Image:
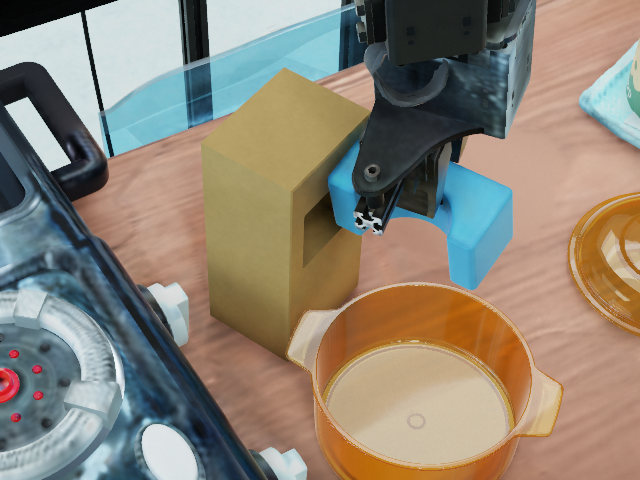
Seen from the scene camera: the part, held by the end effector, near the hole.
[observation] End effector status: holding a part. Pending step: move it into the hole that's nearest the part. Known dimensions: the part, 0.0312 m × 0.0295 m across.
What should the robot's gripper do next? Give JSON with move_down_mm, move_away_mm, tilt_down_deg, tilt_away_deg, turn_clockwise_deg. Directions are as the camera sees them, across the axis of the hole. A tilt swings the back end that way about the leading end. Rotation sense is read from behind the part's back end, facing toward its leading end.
{"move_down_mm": 19.5, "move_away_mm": 6.1, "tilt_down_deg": 2, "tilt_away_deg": 3, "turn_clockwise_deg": 10}

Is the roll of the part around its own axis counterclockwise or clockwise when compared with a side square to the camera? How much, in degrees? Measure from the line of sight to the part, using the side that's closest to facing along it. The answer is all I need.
clockwise, 29.6°

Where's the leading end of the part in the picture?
(351,174)

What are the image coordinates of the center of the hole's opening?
(328,217)

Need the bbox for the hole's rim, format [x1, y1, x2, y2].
[302, 166, 353, 269]

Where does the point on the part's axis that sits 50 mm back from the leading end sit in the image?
(461,226)

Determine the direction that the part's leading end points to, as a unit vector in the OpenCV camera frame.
[-0.82, -0.41, 0.41]

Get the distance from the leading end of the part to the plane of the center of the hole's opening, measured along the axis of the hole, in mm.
2.3 mm

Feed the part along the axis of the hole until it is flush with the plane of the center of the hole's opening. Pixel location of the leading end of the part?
(346,171)

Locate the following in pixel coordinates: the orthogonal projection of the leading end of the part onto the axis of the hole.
(332,220)

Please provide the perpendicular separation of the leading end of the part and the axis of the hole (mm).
20.5 mm
